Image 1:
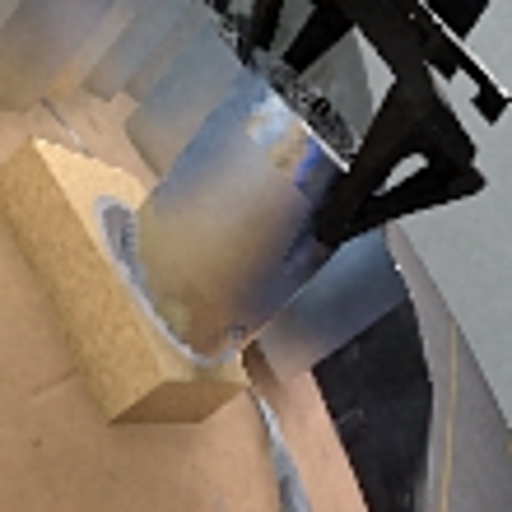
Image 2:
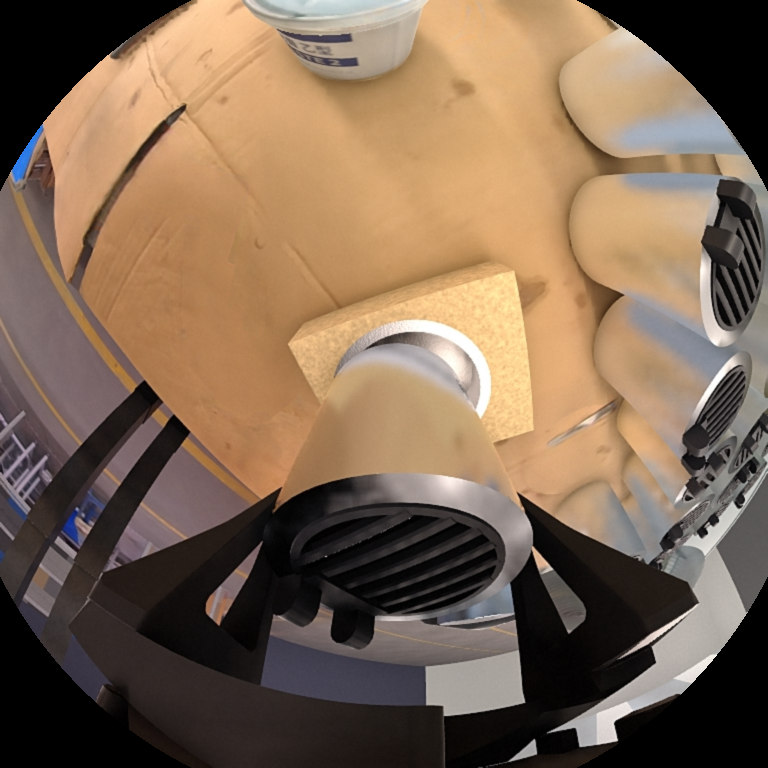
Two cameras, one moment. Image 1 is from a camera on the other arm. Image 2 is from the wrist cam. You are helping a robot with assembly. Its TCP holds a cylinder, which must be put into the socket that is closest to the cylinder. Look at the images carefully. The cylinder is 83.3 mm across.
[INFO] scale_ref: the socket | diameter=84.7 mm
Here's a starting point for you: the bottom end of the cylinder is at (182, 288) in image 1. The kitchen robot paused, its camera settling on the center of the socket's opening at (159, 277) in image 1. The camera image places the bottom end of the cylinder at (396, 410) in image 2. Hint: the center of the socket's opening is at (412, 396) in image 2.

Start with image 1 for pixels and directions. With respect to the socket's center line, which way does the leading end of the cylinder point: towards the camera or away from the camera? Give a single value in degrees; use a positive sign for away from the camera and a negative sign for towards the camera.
7
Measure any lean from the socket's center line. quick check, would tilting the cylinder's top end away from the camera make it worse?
no
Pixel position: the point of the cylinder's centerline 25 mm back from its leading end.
(214, 252)
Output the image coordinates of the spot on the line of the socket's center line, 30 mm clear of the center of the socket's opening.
(202, 237)
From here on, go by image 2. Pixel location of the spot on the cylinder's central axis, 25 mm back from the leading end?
(396, 433)
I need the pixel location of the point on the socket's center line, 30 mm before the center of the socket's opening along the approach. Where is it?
(415, 428)
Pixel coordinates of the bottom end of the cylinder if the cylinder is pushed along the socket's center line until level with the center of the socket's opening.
(396, 404)
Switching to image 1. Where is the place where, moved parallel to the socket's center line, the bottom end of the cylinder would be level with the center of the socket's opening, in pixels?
(171, 297)
